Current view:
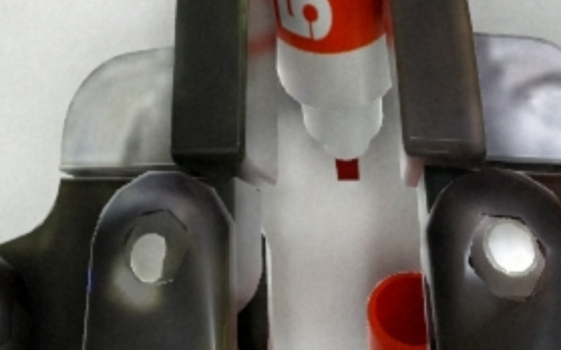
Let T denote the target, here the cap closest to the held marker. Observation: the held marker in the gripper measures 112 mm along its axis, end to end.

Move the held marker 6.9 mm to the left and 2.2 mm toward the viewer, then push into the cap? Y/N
No. That move goes the wrong way. Swing the held marker's back end 10 deg away from the viewer, pivoting on its leading end. Shift the held marker 6.9 mm to the right and 2.2 mm toward the viewer. Then guide it straight in.
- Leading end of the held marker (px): (348, 172)
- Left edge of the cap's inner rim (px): (375, 312)
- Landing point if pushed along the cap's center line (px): (368, 300)
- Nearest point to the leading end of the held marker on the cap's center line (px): (397, 178)
